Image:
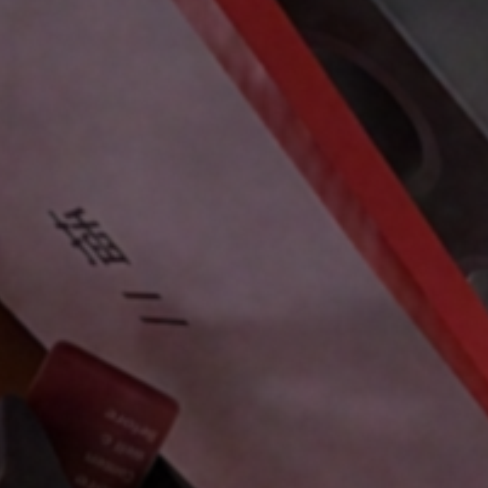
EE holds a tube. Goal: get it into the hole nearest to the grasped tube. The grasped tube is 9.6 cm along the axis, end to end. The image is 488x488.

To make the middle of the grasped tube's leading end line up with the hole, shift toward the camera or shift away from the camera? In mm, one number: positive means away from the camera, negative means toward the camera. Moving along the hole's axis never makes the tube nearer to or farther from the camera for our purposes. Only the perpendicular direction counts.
-0.4
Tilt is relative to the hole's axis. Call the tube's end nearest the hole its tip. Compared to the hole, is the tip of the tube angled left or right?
Left.
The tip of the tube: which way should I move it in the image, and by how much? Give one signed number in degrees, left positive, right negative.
-14°
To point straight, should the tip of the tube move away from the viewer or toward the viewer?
away
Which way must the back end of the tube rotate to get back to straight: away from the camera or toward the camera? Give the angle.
Toward the camera, 5°
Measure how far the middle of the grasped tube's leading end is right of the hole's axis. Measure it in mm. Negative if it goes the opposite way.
0.0
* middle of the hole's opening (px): [352, 118]
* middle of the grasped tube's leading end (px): [122, 369]
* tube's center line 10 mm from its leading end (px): [91, 425]
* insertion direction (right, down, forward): [0.67, -0.74, 0.04]
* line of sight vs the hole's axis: 63 deg
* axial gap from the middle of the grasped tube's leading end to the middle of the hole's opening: 53.9 mm
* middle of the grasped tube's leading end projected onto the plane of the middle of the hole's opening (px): [351, 118]
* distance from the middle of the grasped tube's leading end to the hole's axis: 0.4 mm
